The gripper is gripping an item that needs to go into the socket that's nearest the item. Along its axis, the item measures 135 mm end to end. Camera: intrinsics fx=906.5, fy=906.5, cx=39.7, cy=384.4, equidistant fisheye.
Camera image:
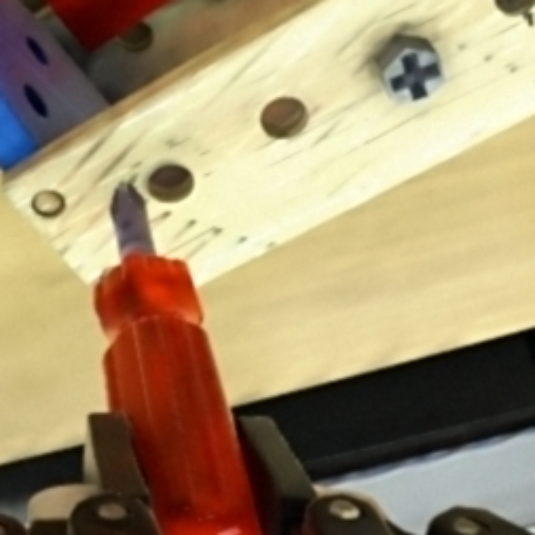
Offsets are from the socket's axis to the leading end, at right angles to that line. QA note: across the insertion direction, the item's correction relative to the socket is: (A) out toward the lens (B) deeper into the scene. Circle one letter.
B
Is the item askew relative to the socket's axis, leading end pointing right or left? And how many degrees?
2.3° left
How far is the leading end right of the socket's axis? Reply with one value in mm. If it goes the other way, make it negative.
-14
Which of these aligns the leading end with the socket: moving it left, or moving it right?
Right
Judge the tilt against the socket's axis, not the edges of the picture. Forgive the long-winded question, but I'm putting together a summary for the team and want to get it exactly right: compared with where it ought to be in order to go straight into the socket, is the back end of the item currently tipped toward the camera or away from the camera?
Toward
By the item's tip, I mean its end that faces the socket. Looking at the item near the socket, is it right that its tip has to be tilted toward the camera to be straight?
Yes
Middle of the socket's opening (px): (171, 184)
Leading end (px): (123, 187)
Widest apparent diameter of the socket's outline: 48 px
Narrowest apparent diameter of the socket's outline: 39 px
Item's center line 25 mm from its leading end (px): (132, 231)
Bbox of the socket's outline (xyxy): [147, 164, 195, 203]
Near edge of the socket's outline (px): (168, 164)
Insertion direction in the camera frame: [0.00, -0.73, 0.68]
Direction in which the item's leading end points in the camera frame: [-0.02, -0.64, 0.77]
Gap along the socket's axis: 17 mm
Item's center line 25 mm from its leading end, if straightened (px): (130, 241)
